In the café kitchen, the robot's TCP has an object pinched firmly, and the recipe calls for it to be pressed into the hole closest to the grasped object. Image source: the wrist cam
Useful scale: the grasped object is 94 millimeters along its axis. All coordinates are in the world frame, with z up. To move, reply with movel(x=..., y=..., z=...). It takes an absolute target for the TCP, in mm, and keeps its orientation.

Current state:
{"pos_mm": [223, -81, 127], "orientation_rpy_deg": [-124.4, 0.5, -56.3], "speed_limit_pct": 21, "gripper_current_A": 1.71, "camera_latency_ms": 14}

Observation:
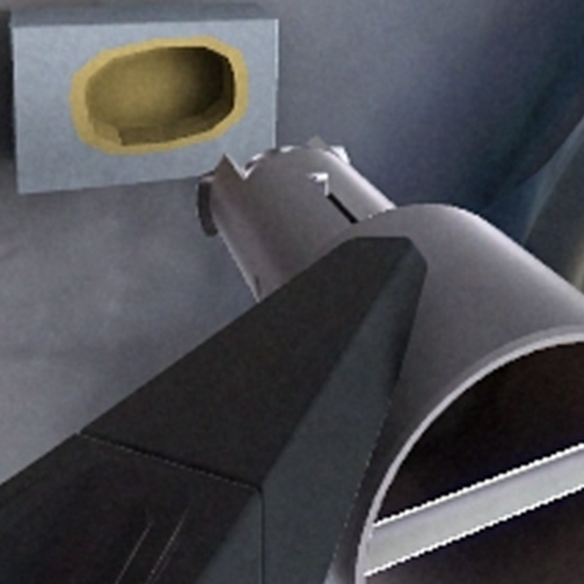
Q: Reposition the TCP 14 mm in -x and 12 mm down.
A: movel(x=209, y=-81, z=115)

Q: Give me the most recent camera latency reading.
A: 14 ms
